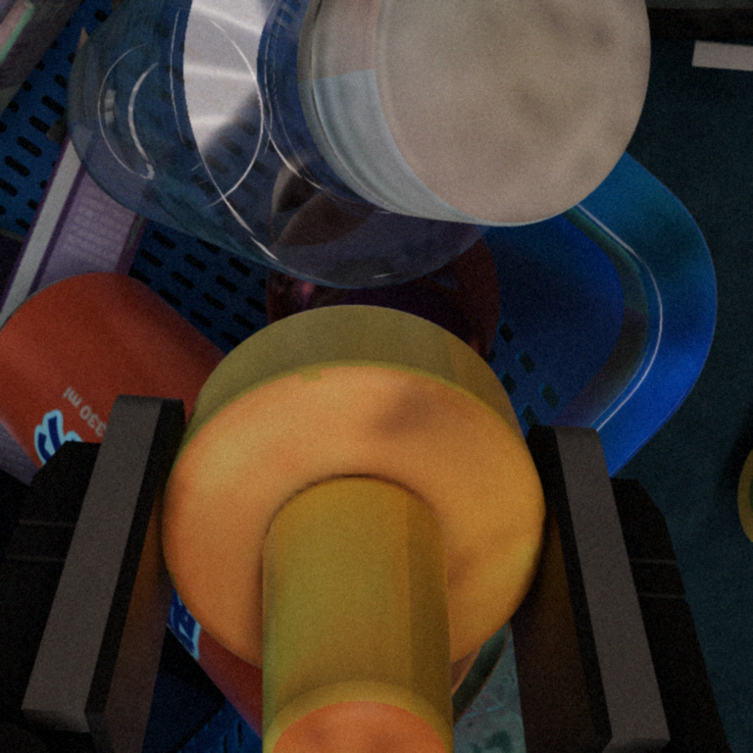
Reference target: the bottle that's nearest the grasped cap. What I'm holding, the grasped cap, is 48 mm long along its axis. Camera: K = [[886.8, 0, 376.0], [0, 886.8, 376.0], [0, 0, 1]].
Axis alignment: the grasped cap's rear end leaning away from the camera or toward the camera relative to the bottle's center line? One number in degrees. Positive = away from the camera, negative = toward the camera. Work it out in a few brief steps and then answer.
If it were straight, the grasped cap would be seen about 29° from end-on
It's seen about 30° from end-on
Its rear end leans 30 - 29 = 1° away from the camera, so its leading end points toward the camera
Final answer: 1
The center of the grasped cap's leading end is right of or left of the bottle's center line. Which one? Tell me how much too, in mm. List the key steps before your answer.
Leading end at [353, 455], bottle at [393, 365]
Gap along the axis ≈ 51.3 mm
Pushed straight on, it lands at [348, 316]
Its miss has a component of 40.7 px left
Scale that way ≈ 5.57 px/mm
Offset = 40.7 / 5.57 = 7.3 mm
Final answer: left, 7.3 mm
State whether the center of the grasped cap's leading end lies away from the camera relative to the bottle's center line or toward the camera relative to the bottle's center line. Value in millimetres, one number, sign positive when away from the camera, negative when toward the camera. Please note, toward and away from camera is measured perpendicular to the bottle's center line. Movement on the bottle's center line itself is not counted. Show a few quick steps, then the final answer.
Leading end at [353, 455], bottle at [393, 365]
Gap along the axis ≈ 51.3 mm
Pushed straight on, it lands at [348, 316]
Its miss has a component of 52.7 px toward the camera
Scale that way ≈ 5.19 px/mm
Offset = 52.7 / 5.19 = 10.2 mm
Final answer: -10.2
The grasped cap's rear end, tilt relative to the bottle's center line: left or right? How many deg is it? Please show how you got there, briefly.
Leading end at [353, 455]
30 mm back along its center line: [356, 615]
If it were straight, that would be at [358, 609]
The difference has a component of 3.4 px left
At about 10.72 px/mm, that's 3.4 / 10.72 = 0.3 mm
Its rear end leans asin(0.3 / 30) = 1° that way, so its leading end points right
Final answer: left, 1°
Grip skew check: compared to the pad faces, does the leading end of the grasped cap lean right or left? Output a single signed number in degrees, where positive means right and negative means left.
0
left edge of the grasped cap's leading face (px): [190, 470]
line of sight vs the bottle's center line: 23°
